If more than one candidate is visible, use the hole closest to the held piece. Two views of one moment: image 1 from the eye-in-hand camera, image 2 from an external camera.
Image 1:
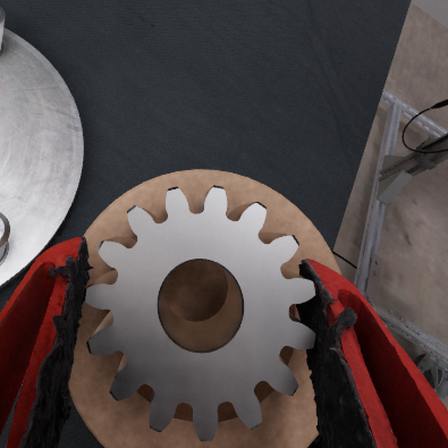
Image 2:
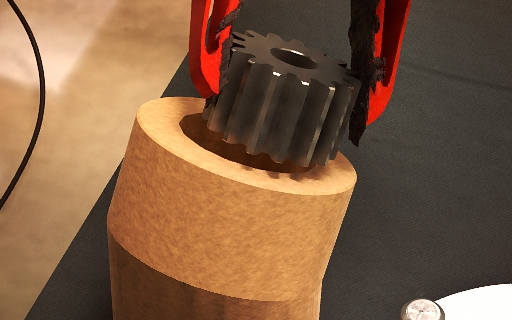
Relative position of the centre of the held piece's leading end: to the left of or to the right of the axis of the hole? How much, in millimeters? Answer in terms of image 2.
5 mm right
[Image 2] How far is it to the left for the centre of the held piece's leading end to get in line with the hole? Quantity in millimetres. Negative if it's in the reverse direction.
5
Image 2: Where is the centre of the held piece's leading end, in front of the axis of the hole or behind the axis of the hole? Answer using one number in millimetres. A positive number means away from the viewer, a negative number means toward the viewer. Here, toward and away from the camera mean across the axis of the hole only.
-7
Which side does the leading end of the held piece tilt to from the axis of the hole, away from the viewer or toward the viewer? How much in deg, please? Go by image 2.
1 degree away
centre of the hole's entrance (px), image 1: x=203, y=318
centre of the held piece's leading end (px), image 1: x=195, y=285
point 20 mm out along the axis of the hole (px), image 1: x=209, y=341
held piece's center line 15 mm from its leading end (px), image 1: x=198, y=295
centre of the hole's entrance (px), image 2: x=248, y=142
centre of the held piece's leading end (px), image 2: x=268, y=135
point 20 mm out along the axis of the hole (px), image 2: x=266, y=82
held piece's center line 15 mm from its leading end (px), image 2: x=283, y=90
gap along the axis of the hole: 6 mm
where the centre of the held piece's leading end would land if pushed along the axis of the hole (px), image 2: x=262, y=154
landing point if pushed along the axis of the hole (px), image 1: x=194, y=281
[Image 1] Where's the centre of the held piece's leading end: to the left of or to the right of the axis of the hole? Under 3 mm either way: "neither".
neither
